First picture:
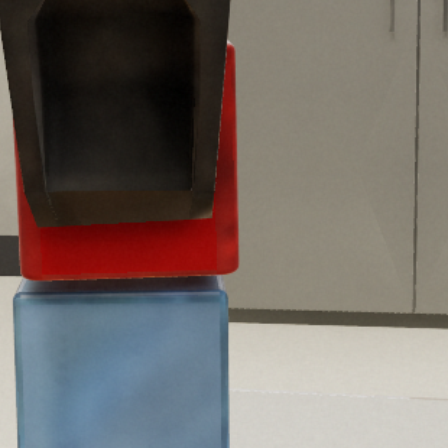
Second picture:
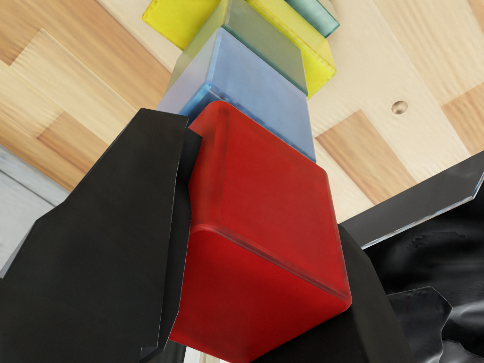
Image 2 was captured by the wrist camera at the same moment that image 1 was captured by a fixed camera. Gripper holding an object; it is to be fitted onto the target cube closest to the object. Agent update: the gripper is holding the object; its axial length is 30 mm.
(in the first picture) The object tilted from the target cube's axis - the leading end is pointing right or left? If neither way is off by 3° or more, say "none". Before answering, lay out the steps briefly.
Leading end at [130, 255]
10 mm back along its center line: [128, 184]
If it were straight, that would be at [129, 184]
The difference has a component of 1.2 px left
At about 7.2 px/mm, that's 1.2 / 7.2 = 0.2 mm
Its back end leans asin(0.2 / 10) = 1° that way, so its leading end points right
=> none

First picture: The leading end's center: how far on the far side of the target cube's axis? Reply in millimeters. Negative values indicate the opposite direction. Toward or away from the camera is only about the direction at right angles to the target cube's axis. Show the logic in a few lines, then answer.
The first picture: leading end at [130, 255], target cube at [122, 270]
The second picture: leading end at [233, 180], target cube at [221, 170]
Let g be the gap along the axis, d the offset away from the first picture's camera, and s the offset to the right in the first picture
s ≈ 1.2 mm
In the first picture it looks 2.2 mm out along the axis: 0.98 g + 0.2 d = 2.2
In the second picture it looks 2.6 mm across the axis (right is positive): -0.86 d + 0.5 s = 2.6
Solving: g = 2.7 mm, d = -2.3 mm
=> -2.3

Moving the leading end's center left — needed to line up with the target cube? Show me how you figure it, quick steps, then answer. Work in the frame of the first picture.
Leading end at [130, 255], target cube at [122, 270]
Gap along the axis ≈ 2.7 mm
Pushed straight on, it lands at [131, 273]
Its miss has a component of 8.3 px right
Scale that way ≈ 7.08 px/mm
Offset = 8.3 / 7.08 = 1.2 mm
=> yes

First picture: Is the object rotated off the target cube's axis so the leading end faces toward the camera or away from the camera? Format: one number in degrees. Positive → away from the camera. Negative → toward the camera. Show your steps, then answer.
Leading end at [130, 255]
10 mm back along its center line: [128, 184]
If it were straight, that would be at [129, 184]
The difference has a component of 0.3 px toward the camera
At about 1.01 px/mm, that's 0.3 / 1.01 = 0.3 mm
Its back end leans asin(0.3 / 10) = 2° that way, so its leading end points away from the camera
=> 2

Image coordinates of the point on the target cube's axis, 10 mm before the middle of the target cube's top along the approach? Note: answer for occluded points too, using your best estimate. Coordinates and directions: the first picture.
[121, 201]

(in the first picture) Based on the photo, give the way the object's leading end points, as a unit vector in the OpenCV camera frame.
[0.03, 0.98, 0.19]

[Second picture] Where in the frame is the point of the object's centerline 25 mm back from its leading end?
[225, 282]

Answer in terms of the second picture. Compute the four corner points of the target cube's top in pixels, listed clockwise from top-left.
[206, 80], [319, 165], [233, 235], [127, 174]

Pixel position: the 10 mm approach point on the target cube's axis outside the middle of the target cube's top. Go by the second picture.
[217, 202]

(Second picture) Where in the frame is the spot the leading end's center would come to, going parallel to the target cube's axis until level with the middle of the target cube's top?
[233, 172]
